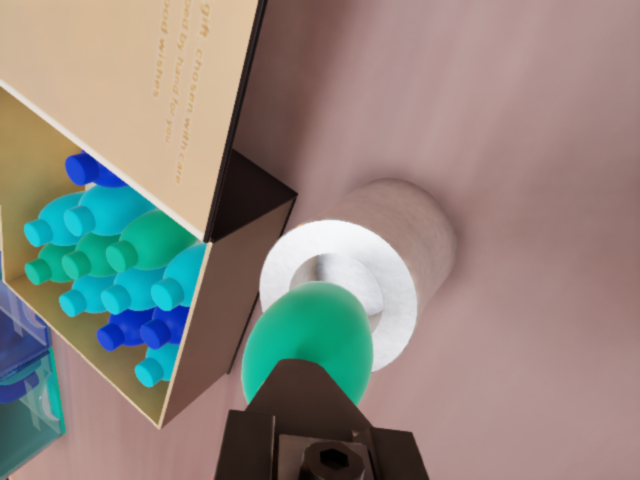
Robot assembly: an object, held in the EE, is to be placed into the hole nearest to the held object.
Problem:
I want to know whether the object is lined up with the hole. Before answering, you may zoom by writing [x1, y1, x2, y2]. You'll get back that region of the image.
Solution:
[230, 170, 490, 430]
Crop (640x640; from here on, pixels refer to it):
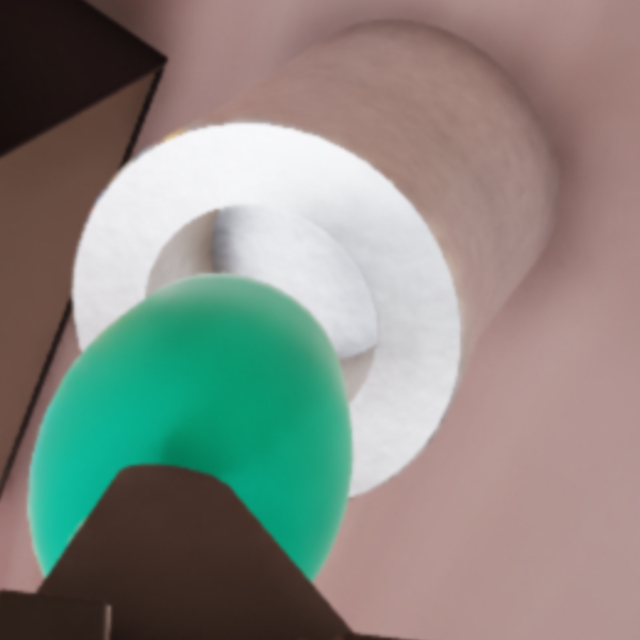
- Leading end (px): [227, 378]
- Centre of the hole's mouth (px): [257, 322]
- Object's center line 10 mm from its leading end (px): [209, 425]
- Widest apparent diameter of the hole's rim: 244 px
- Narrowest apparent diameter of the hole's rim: 216 px
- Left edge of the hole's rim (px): [144, 308]
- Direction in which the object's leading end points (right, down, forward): [0.18, -0.28, 0.94]
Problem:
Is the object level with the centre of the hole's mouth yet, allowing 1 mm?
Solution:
No
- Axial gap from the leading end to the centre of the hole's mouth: 24.3 mm
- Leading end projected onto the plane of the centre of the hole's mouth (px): [293, 299]
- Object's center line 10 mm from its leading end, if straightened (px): [193, 419]
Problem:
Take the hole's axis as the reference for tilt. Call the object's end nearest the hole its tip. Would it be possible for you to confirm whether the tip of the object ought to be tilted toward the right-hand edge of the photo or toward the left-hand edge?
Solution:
It ought to be tilted toward the right-hand edge.
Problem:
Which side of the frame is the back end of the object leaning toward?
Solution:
Right
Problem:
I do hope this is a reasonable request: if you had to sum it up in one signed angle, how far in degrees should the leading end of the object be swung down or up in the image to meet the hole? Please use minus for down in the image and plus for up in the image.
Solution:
-3°
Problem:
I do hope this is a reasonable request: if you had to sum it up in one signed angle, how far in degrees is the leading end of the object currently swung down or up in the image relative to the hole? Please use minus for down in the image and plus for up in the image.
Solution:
+3°
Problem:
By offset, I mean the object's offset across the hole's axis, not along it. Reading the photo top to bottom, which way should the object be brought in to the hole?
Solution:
Toward the bottom
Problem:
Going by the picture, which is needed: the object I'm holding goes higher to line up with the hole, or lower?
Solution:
lower
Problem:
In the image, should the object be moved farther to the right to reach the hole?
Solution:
No
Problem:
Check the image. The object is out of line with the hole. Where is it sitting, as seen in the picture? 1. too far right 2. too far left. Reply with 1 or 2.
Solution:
1
